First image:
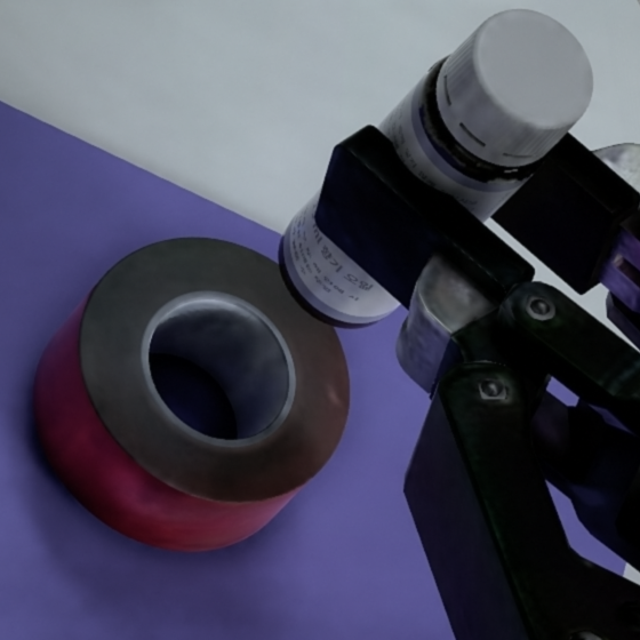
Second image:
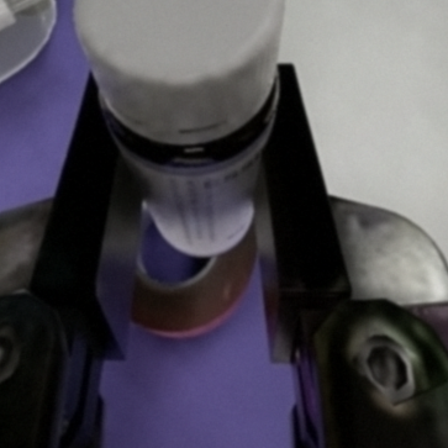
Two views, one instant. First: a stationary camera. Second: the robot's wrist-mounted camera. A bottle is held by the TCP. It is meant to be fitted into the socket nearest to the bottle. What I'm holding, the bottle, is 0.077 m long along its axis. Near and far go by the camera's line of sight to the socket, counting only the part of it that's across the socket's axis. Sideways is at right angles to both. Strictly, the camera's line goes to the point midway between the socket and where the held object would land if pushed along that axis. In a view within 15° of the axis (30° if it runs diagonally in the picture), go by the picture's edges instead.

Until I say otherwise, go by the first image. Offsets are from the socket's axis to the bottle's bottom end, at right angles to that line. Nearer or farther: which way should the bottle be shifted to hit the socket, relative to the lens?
Nearer

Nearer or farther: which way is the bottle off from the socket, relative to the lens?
Farther

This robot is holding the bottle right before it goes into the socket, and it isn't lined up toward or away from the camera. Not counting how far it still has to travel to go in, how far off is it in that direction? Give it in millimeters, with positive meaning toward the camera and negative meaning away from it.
-9.7 mm

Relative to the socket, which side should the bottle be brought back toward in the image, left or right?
Left

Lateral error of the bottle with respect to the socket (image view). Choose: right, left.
Right
